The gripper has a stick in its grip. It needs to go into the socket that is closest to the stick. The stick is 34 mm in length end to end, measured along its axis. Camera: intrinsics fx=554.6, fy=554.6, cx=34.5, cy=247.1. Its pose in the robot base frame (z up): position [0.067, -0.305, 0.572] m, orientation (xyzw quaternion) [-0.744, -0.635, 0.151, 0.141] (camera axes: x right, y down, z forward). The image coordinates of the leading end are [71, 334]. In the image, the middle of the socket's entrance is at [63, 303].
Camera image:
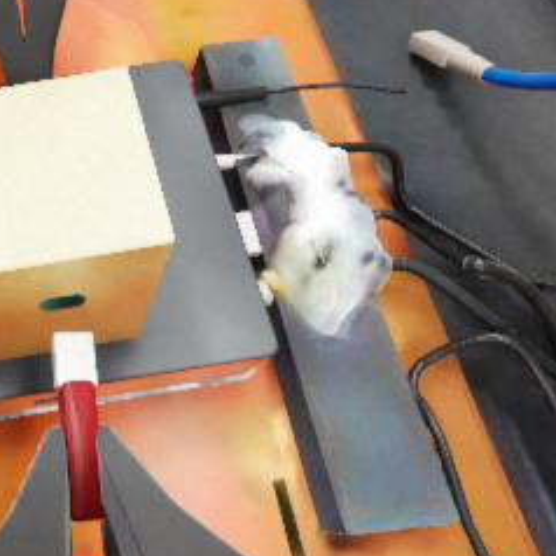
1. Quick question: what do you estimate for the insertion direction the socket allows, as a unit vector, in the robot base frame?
[-1.00, 0.00, 0.00]

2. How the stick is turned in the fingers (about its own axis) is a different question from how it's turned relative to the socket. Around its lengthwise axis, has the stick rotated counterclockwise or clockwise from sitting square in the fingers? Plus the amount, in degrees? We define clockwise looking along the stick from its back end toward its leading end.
Can't tell exactly from this view: somewhere between 16.0 degrees clockwise and 12.0 degrees counterclockwise. I'd look again from closer, or from another side.

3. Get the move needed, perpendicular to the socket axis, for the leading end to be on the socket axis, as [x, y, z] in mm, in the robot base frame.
[0.0, -0.6, 0.1]

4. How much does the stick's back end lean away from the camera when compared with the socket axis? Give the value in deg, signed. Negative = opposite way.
0.3

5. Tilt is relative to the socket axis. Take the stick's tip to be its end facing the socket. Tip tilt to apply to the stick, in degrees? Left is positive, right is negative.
+5.5°

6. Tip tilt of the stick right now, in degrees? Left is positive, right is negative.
-5.5°

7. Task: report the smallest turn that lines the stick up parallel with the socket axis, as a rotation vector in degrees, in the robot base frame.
[0, -1, 5]

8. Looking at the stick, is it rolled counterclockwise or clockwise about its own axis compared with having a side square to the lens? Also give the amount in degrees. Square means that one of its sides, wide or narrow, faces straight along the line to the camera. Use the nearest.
Unclear from this view: somewhere between 33.0 degrees clockwise and 5.0 degrees clockwise. I'd look again from closer, or from another side.

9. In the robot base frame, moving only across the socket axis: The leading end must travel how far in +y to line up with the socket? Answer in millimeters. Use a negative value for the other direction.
-0.6

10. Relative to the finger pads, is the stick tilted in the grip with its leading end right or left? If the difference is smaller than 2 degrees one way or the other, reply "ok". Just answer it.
ok
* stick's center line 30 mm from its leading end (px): [84, 496]
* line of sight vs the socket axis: 72.3 degrees
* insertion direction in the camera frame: [-0.15, -0.90, 0.40]

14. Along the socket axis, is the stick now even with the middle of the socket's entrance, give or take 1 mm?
no
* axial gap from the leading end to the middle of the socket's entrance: 6.9 mm
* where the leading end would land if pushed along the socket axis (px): [65, 302]
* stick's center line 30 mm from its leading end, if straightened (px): [100, 494]
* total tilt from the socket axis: 5.5 degrees
